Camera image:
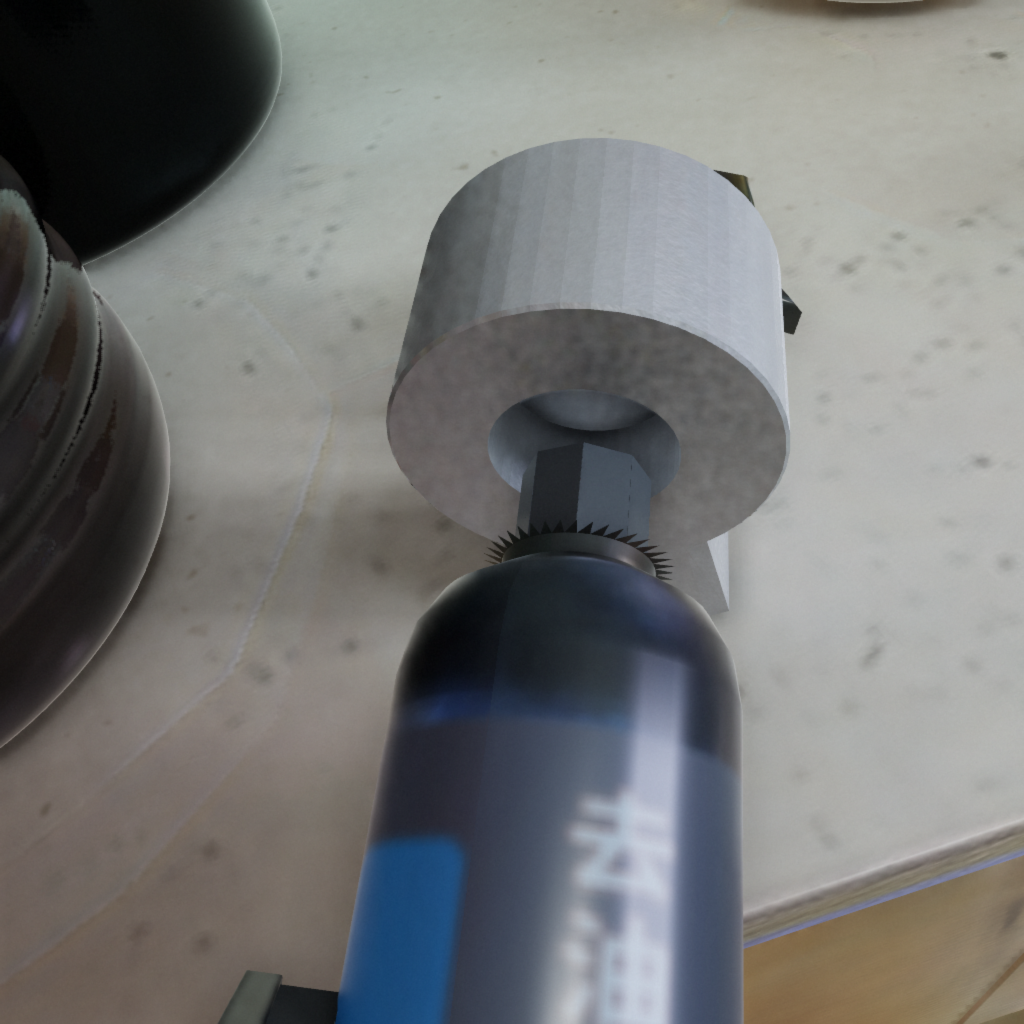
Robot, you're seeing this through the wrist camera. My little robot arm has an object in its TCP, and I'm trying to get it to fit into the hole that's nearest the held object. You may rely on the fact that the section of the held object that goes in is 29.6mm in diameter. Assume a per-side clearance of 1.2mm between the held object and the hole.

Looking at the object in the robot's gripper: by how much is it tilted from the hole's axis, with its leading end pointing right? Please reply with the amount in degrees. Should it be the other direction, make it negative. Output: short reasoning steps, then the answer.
Leading end at (586, 478)
50 mm back along its center line: (558, 786)
If it were straight, that would be at (559, 775)
The difference has a component of 0.5 px left
At about 7.39 px/mm, that's 0.5 / 7.39 = 0.1 mm
Its tail end leans asin(0.1 / 50) = 0° that way
=> 0

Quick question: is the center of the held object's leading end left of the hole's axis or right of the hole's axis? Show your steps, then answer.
Leading end at (586, 478), hole at (583, 455)
Gap along the axis ≈ 4.8 mm
Pushed straight in, it lands at (588, 455)
Its miss has a component of 5.2 px right
Scale that way ≈ 6.06 px/mm
Offset = 5.2 / 6.06 = 0.9 mm
=> right

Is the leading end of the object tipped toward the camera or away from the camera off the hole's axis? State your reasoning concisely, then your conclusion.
If it were straight, the object would be seen about 53° from end-on
It's seen about 59° from end-on
Its tail end leans 59 - 53 = 6° away from the camera, so its leading end points toward the camera
=> toward

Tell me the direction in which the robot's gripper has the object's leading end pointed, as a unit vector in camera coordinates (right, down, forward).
[0.11, -0.87, 0.48]

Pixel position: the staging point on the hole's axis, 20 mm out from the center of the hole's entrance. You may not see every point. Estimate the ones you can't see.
(573, 556)

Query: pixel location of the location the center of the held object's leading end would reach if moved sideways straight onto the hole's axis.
(581, 478)
